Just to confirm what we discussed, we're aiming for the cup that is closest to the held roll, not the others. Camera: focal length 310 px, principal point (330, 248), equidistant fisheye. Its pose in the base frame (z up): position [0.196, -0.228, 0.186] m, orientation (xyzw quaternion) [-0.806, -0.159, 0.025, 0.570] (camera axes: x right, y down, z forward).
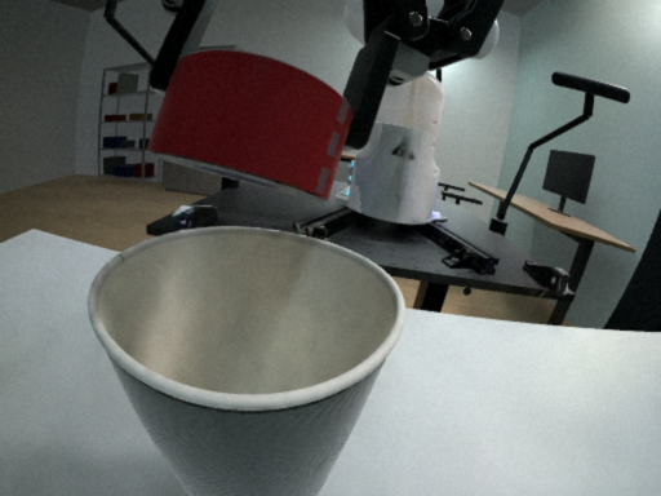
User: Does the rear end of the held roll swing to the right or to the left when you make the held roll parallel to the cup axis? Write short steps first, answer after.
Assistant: Leading end at (237, 177)
20 mm back along its center line: (258, 110)
If it were straight, that would be at (244, 105)
The difference has a component of 14.3 px to the right
At about 3.58 px/mm, that's 14.3 / 3.58 = 4.0 mm
Its rear end leans asin(4.0 / 20) = 12° that way, so its leading end points to the left
Answer: left

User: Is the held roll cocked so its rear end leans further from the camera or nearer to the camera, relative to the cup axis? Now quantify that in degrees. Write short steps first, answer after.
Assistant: If it were straight, the held roll would be seen about 81° from end-on
It's seen about 92° from end-on
Its rear end leans 92 - 81 = 11° further from the camera, so its leading end points nearer to the camera
Answer: 11° further

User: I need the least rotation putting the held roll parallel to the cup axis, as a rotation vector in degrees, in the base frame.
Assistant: [16, -4, 0]

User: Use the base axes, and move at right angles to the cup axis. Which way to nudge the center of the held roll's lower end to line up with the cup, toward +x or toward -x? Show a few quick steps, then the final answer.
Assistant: Move to the right ≈ 4.2 mm, along [0.85, 0.52, 0.00]
Move further from the camera ≈ -10.3 mm, along [-0.52, 0.85, 0.00]
x: 4.2 × 0.85 + -10.3 × -0.52 = 8.9 mm
Answer: +x

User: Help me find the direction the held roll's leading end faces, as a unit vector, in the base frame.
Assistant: [-0.06, -0.28, -0.96]

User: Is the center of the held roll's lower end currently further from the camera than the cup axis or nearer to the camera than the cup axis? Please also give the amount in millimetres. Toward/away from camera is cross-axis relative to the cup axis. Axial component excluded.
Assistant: 10.3 mm further

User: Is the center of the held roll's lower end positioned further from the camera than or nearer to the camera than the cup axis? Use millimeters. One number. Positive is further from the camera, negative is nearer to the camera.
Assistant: 10.3

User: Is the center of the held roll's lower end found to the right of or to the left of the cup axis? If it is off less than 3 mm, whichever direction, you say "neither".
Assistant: left

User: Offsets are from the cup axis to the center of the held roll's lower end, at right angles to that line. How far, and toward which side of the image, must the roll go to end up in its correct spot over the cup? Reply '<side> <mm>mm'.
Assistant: right 4.2mm
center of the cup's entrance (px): (247, 278)
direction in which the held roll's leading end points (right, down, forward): [-0.28, 0.96, 0.10]

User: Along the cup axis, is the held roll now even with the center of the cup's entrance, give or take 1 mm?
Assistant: no
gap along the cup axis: 26.0 mm
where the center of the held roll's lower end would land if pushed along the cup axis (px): (233, 262)
